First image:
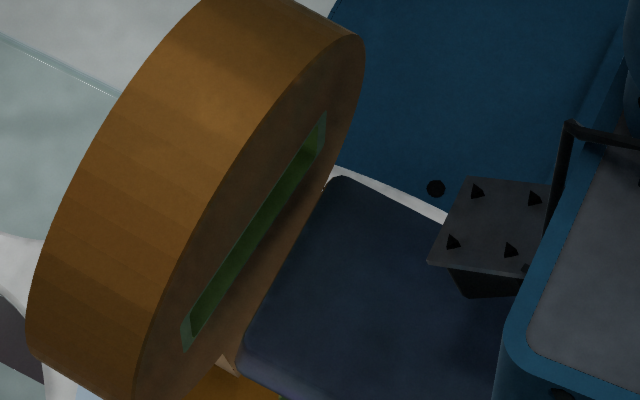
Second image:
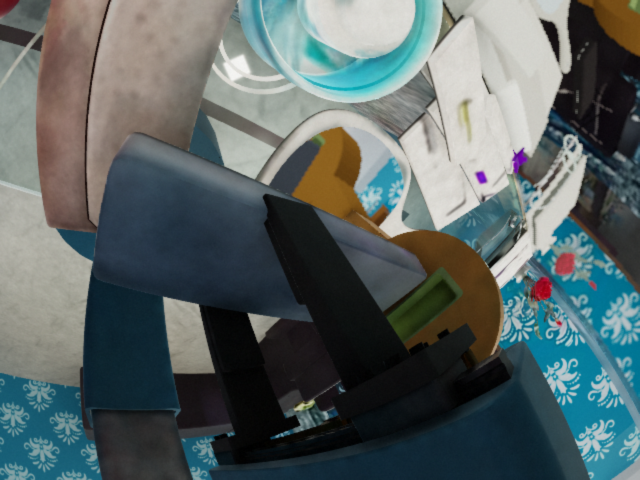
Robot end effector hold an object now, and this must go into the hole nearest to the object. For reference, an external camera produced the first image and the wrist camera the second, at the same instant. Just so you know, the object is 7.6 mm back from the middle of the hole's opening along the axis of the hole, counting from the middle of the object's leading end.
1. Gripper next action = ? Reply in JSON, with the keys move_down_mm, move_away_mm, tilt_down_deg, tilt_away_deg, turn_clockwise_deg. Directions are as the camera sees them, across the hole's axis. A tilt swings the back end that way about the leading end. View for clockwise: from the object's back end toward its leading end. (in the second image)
{"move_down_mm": 13.1, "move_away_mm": -16.8, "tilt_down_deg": 1, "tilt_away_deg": -7, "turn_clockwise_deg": -6}
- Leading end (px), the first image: (281, 267)
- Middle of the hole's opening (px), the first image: (255, 230)
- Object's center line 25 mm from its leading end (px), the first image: (358, 307)
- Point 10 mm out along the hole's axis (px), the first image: (286, 248)
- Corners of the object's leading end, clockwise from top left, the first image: (332, 171), (321, 200), (230, 365), (238, 340)
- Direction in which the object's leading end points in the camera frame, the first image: [-0.89, -0.46, 0.06]
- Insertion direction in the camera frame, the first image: [-0.86, -0.48, 0.19]
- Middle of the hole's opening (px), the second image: (411, 315)
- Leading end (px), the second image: (388, 292)
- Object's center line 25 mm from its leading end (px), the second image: (366, 287)
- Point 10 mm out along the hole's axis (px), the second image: (405, 315)
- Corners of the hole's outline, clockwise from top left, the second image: (369, 331), (438, 271), (457, 296), (384, 355)
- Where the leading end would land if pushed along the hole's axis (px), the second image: (393, 293)
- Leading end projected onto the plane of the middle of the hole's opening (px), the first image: (259, 254)
